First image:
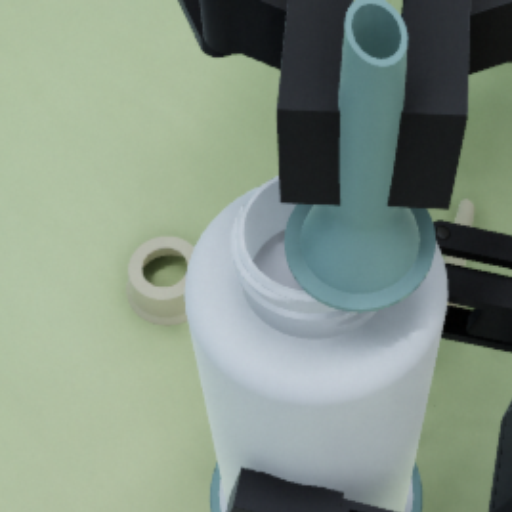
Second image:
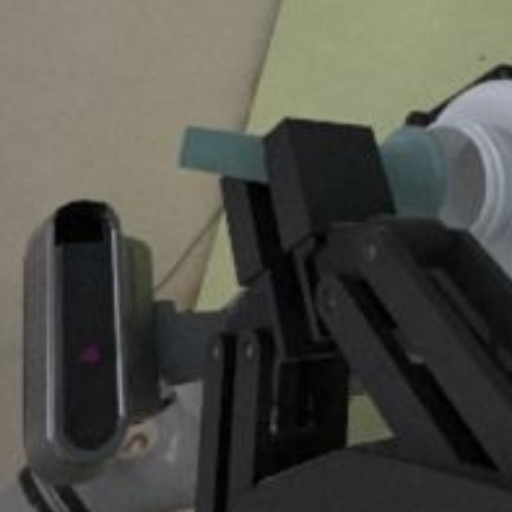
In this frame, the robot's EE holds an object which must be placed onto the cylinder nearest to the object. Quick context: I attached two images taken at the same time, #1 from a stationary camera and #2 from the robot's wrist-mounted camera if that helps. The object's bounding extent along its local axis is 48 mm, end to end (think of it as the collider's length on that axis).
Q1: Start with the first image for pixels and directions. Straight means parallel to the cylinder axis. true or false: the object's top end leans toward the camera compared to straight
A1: true
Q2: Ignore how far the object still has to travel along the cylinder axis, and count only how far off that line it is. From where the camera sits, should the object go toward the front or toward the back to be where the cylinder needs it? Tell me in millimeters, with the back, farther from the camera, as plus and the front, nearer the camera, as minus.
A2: +4 mm
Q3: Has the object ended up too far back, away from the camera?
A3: No
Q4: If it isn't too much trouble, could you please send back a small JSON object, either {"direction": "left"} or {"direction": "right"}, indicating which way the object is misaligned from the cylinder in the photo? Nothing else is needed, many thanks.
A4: {"direction": "right"}
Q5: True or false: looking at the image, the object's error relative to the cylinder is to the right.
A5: True
